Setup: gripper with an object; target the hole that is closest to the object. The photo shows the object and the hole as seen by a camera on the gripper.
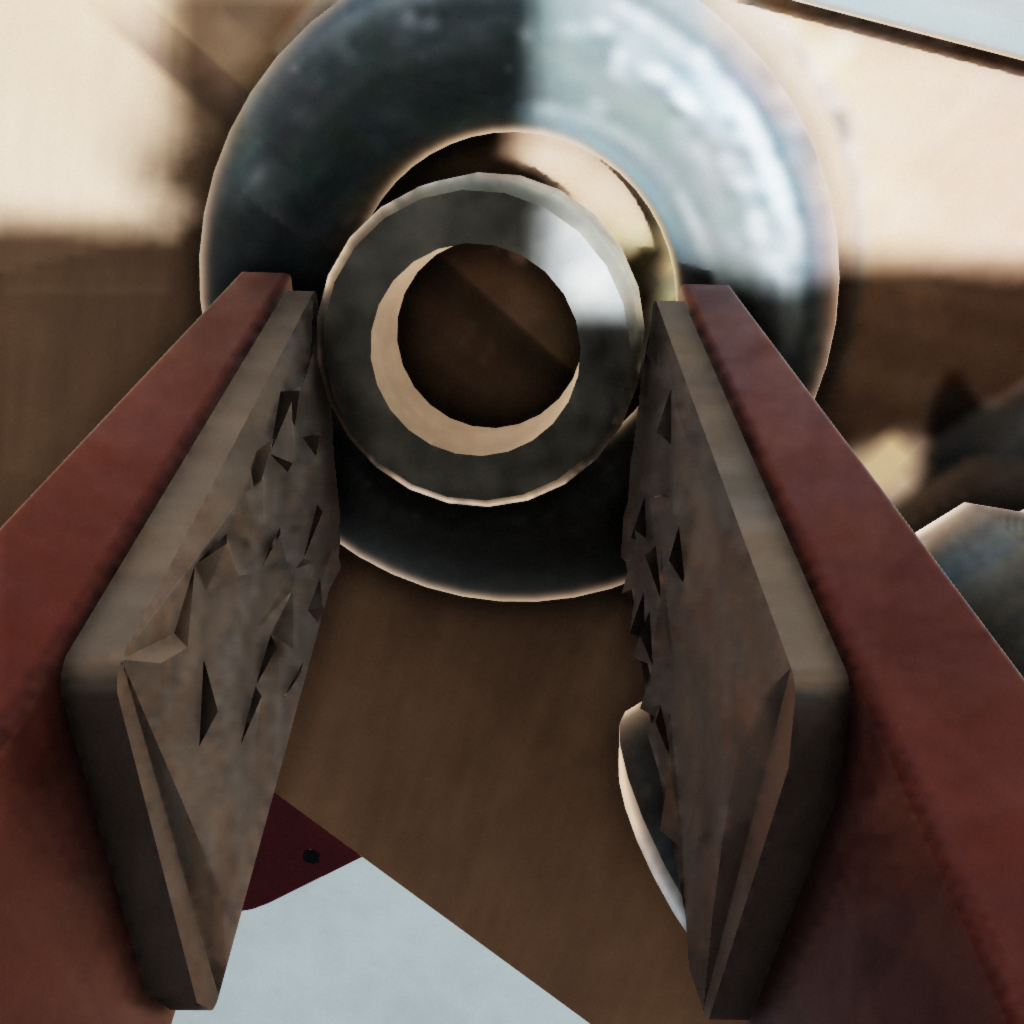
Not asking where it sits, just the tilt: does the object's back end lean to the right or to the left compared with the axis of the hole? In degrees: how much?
0°

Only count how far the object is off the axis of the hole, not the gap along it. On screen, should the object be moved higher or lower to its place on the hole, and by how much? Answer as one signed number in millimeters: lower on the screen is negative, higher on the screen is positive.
+1.2 mm

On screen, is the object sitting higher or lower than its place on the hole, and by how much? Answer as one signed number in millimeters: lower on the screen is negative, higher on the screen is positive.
-1.2 mm

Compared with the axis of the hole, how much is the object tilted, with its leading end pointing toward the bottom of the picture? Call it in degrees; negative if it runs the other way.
0
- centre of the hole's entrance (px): [505, 314]
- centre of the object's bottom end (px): [489, 336]
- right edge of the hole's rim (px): [725, 317]
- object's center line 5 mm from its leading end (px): [480, 346]
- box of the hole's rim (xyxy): [294, 79, 723, 517]
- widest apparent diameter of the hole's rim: 440 px
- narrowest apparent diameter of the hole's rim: 424 px
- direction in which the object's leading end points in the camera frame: [0.09, -0.32, 0.94]
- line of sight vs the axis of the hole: 9°
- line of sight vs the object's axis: 10°

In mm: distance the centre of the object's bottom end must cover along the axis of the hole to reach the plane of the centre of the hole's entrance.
Can't tell exactly from nearly end-on: roughly 0 to 9 mm. A look from the side would settle it.
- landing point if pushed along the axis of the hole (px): [493, 330]
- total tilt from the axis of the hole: 0°
